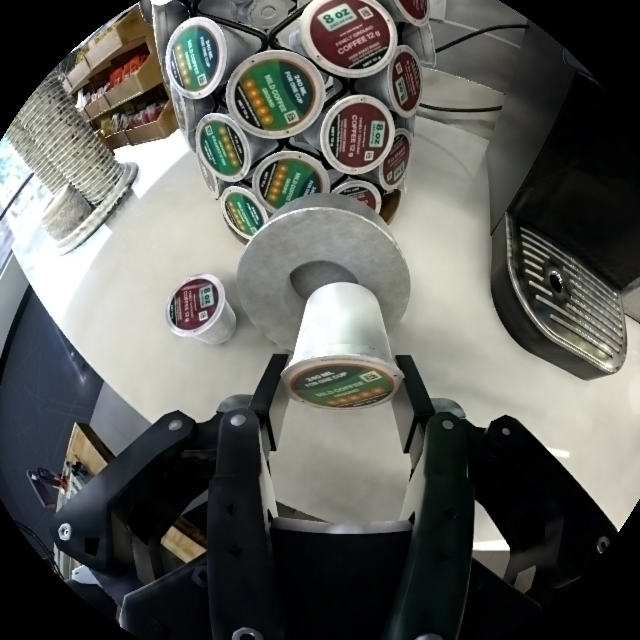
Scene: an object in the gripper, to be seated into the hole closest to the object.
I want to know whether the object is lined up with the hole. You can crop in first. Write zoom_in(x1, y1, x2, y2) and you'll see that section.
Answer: zoom_in(200, 250, 430, 480)
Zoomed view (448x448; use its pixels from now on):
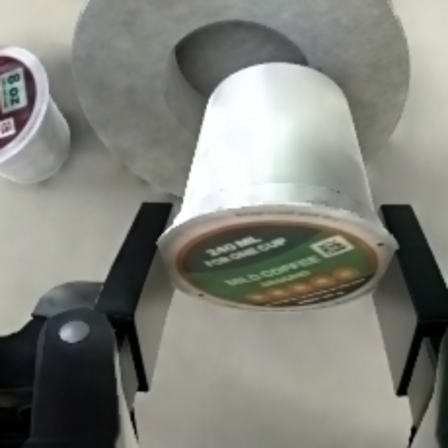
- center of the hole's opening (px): (237, 90)
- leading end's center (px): (277, 111)
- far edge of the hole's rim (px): (234, 148)
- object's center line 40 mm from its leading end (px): (277, 252)
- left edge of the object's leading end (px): (209, 107)
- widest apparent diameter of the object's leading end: 138 px
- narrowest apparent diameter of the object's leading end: 95 px
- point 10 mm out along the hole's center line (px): (234, 111)
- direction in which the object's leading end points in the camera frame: [0.06, -0.76, 0.65]
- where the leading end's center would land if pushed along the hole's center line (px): (278, 93)
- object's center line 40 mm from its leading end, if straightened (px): (275, 231)
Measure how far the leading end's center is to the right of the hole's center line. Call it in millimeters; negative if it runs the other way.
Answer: 11.1
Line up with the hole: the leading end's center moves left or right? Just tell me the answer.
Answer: left
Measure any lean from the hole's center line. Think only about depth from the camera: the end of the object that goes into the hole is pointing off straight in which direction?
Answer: Toward the camera
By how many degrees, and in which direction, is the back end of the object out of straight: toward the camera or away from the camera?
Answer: 11°, away from the camera
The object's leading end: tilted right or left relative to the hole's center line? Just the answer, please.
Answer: left
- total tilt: 11°
